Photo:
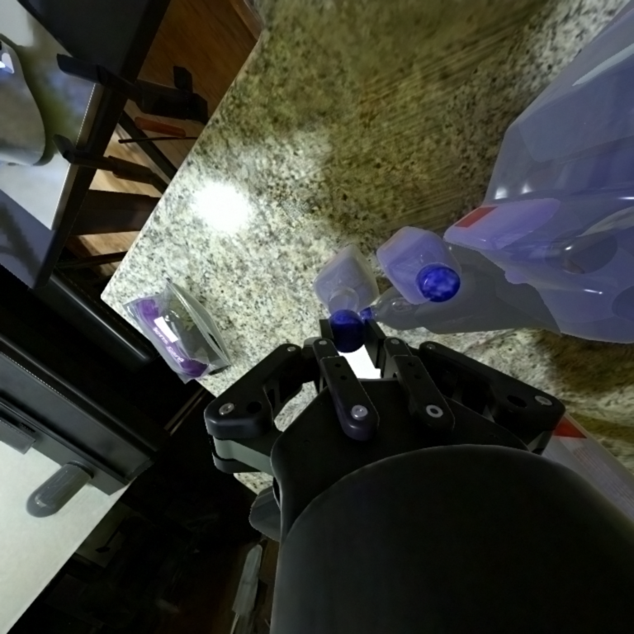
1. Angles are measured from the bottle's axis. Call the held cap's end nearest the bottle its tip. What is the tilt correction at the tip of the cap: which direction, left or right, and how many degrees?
Right, 10.7°
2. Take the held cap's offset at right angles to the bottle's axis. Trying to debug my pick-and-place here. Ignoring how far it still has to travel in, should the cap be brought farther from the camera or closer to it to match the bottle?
Closer
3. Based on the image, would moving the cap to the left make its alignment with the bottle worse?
No
